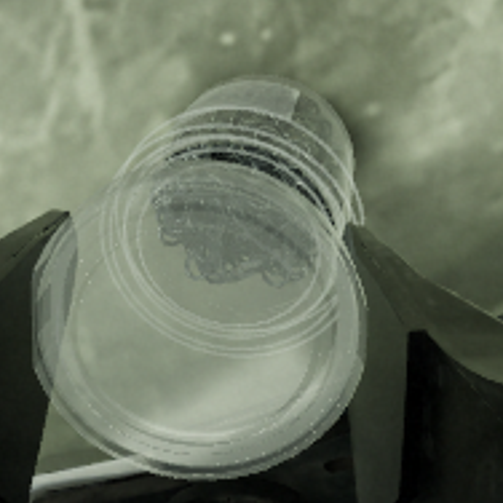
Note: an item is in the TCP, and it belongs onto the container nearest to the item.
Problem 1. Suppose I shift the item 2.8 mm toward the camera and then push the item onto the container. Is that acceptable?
Not yet. That move goes the wrong way. Swing the item's rear end 5° left and 13° away from the camera, pivoting on its leading end. Shift the item 2.8 mm away from the camera. Then slide it straight on.

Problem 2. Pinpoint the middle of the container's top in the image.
[226, 251]

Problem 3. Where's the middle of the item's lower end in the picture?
[198, 314]

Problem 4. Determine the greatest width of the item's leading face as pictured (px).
317

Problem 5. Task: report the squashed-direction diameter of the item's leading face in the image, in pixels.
286

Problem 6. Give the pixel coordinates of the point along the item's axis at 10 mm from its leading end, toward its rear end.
[194, 338]

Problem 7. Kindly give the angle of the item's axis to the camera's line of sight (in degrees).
24

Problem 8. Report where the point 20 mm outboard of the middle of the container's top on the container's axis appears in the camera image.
[206, 300]

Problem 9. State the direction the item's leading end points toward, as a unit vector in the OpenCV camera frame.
[0.04, -0.11, 0.99]

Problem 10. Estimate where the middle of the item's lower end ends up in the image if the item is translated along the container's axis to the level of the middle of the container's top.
[229, 241]

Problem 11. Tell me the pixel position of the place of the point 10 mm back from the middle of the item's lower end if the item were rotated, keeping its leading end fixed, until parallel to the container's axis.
[185, 346]

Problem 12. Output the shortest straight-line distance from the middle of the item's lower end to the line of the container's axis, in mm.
2.8
